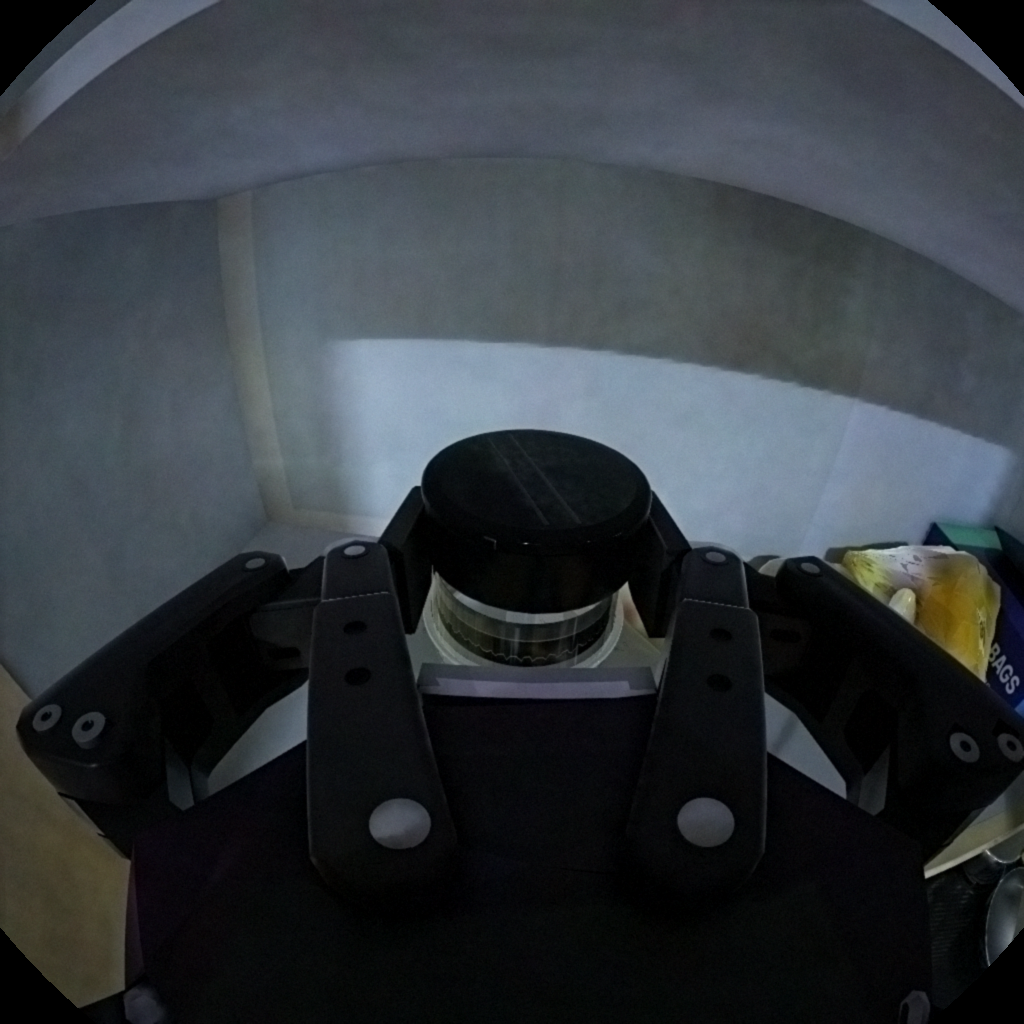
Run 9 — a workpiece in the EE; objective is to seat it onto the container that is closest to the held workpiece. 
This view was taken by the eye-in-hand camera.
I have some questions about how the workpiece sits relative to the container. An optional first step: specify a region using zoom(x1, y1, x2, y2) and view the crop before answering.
zoom(360, 360, 700, 700)
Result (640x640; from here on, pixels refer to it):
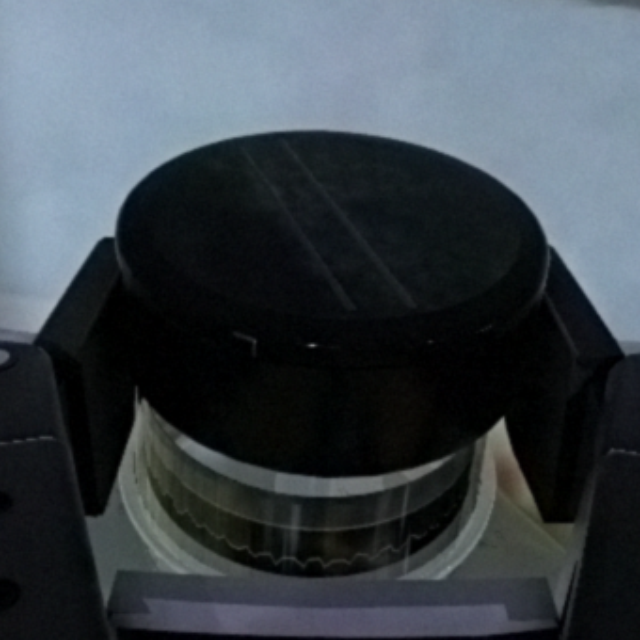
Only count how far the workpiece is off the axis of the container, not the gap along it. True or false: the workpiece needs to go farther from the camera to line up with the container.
False
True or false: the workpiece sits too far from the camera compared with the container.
True
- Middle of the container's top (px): [315, 372]
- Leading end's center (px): [325, 336]
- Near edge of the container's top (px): [303, 506]
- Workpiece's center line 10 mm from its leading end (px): [329, 274]
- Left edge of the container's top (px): [137, 356]
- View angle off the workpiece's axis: 54°
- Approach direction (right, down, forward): [-0.04, 0.84, 0.55]
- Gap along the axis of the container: 3.1 mm
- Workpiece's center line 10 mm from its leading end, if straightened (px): [330, 275]
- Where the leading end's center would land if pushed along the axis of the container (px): [323, 354]
